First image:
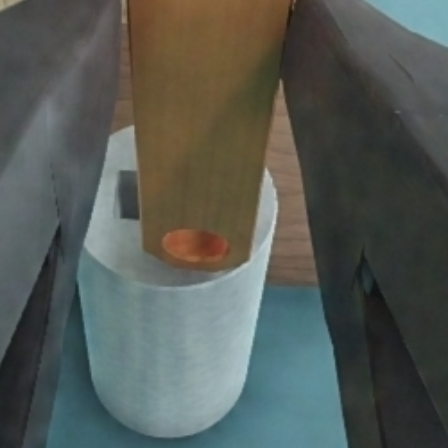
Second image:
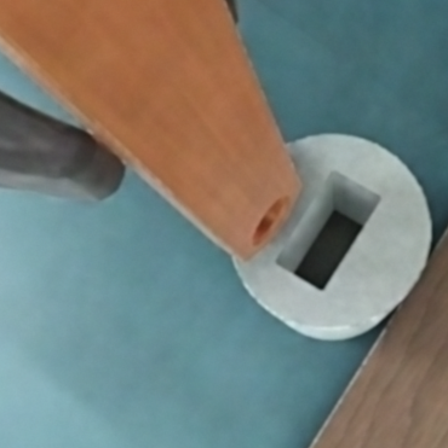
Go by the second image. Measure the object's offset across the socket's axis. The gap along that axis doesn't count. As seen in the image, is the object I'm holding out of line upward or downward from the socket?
upward

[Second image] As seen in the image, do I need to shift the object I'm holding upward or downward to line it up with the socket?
downward

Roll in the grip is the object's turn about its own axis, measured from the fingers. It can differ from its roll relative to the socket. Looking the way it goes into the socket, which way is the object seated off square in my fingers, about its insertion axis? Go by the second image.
Clockwise

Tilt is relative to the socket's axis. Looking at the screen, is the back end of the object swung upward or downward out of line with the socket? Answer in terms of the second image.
upward

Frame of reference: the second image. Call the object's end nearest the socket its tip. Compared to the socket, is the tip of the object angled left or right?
Right.

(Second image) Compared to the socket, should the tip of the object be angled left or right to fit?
Left.

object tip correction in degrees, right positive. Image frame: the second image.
-4

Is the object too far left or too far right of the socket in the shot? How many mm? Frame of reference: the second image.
Left, 9.7 mm

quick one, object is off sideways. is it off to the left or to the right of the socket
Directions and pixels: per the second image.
to the left

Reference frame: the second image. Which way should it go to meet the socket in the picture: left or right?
Right

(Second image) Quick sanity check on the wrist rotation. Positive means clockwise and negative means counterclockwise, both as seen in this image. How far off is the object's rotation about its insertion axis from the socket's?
4°
